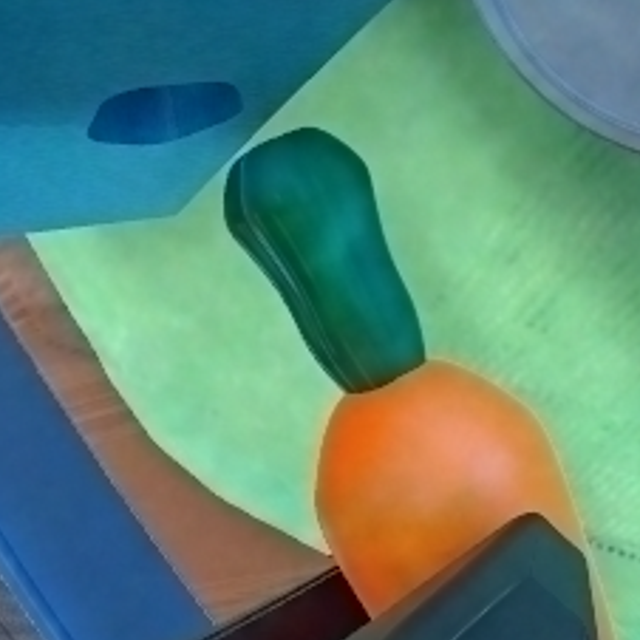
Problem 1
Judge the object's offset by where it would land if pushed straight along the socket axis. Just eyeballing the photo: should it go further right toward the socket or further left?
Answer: It should go further left.

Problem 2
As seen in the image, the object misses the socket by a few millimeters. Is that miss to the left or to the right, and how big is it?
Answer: To the right, 11.4 mm

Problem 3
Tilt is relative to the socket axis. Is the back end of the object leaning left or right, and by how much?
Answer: Right, 13°

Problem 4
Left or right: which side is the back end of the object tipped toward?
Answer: Right

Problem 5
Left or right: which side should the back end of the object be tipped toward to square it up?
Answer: Left

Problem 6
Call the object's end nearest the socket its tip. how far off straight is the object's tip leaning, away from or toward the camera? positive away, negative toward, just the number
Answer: -9°

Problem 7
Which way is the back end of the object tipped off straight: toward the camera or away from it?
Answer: The back end is tipped away from the camera.
